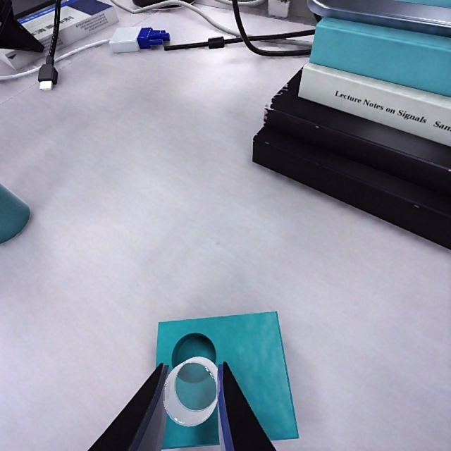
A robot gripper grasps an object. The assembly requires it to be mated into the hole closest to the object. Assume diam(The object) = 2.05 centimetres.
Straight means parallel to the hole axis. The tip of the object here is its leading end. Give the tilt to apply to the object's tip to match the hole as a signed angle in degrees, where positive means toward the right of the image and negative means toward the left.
+4°
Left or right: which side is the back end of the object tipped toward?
Right
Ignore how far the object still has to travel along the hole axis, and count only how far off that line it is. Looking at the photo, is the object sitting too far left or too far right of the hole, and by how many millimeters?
Too far right, 3.9 mm
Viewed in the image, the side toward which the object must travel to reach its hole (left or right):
Left
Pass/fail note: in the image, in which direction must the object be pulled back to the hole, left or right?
Left
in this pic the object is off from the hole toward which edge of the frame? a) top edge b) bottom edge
b
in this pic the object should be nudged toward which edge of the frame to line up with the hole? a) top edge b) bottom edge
a
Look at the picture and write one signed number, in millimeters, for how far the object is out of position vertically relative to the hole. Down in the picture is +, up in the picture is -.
+10.8 mm
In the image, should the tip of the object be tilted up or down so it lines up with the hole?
down
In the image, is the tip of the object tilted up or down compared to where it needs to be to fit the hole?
up
